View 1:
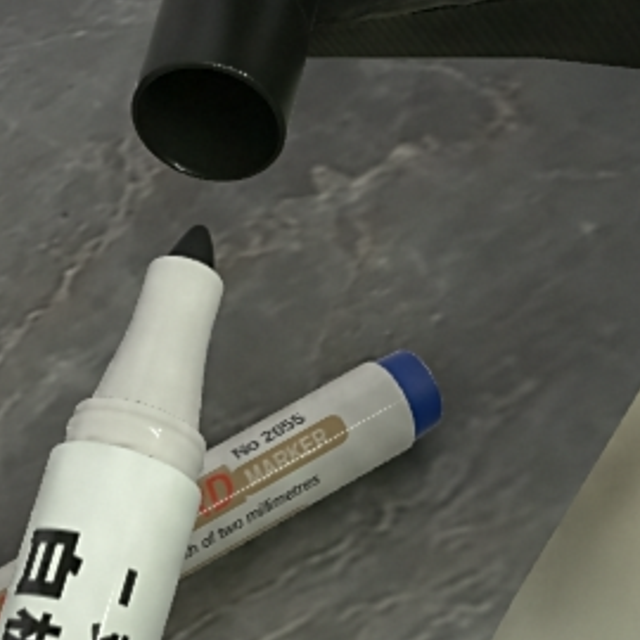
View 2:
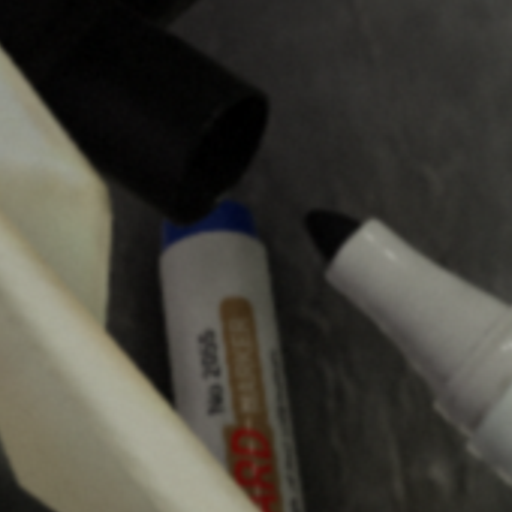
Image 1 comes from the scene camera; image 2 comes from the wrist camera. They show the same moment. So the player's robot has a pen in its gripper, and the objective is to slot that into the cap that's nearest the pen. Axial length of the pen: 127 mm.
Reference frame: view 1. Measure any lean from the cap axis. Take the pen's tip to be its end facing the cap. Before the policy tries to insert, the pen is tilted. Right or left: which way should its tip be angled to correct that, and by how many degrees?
Left, 2 degrees
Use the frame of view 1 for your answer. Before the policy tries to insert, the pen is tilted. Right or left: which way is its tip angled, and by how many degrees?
Right, 2 degrees
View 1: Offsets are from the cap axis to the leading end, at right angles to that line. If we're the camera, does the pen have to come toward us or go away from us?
toward us
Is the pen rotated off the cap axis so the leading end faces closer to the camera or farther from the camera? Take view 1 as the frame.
Closer
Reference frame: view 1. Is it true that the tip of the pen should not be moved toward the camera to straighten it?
Yes
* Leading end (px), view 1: [201, 226]
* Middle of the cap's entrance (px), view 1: [207, 125]
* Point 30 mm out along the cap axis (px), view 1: [126, 419]
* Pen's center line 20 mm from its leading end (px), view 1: [138, 435]
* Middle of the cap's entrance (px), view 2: [221, 159]
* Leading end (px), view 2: [307, 212]
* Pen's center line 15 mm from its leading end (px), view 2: [438, 321]
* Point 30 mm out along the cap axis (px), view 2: [504, 344]
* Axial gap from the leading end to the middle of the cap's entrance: 0.0083 m
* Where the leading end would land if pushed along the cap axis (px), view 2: [232, 164]
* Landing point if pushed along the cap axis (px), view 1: [222, 149]
